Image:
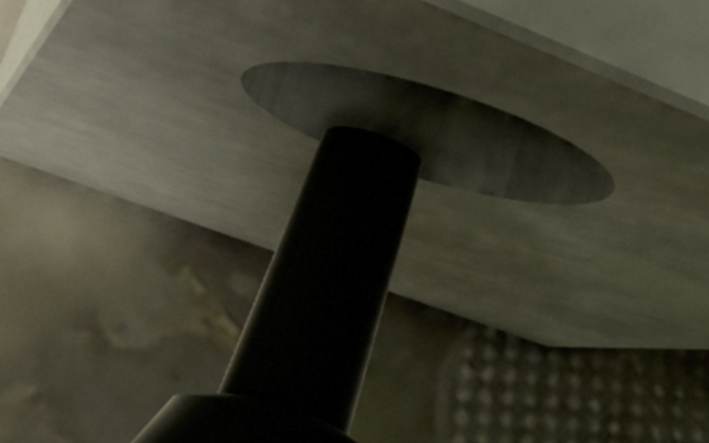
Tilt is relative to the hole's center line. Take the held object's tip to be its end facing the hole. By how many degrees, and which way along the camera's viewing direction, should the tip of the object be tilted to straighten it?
6° toward the camera
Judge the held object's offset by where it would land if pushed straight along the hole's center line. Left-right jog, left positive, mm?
-3.3 mm
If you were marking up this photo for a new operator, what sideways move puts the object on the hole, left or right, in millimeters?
Right, 3.3 mm
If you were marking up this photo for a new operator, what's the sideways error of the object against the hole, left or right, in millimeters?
Left, 3.3 mm
